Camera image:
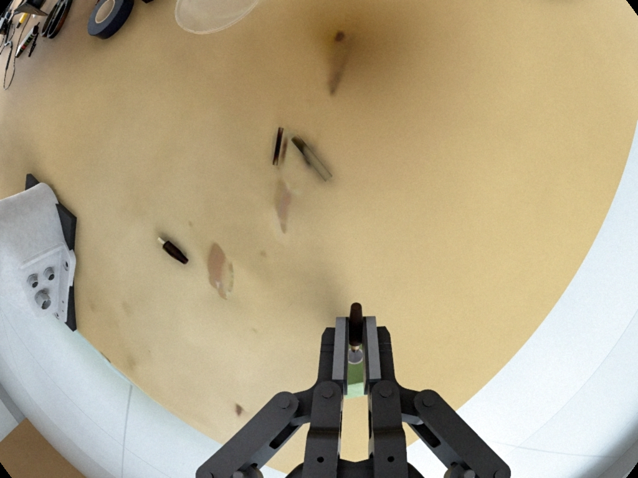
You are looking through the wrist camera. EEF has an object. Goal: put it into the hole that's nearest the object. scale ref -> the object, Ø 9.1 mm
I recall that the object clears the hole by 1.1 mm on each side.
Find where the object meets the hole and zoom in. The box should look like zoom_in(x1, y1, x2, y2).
zoom_in(300, 300, 400, 400)
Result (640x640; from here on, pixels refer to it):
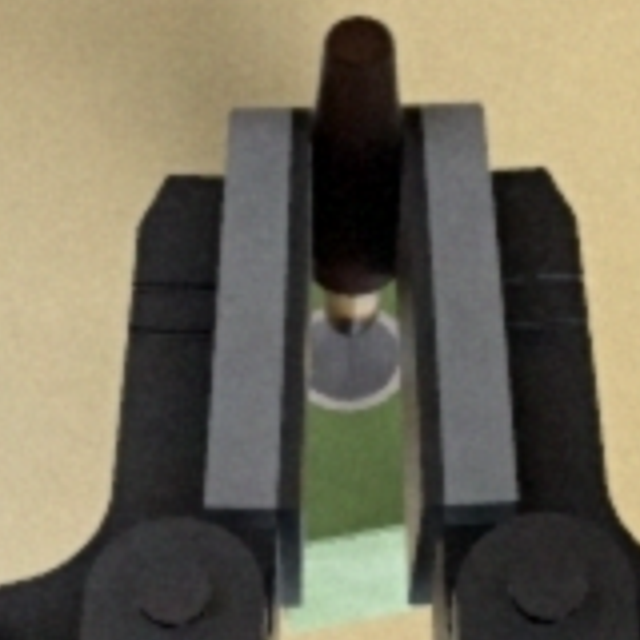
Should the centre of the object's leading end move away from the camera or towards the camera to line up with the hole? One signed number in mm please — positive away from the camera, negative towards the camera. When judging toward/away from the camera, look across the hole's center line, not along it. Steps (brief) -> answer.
Leading end at [351, 314], hole at [347, 356]
Gap along the axis ≈ 24.1 mm
Pushed straight in, it lands at [347, 418]
Its miss has a component of 62.9 px towards the camera
Scale that way ≈ 8.01 px/mm
Offset = 62.9 / 8.01 = 7.9 mm
Final answer: 7.9
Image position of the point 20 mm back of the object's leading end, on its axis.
[355, 203]
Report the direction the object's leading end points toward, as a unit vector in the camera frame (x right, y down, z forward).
[0.09, 0.80, 0.60]
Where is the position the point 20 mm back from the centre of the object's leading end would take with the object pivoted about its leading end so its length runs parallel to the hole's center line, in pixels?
[354, 205]
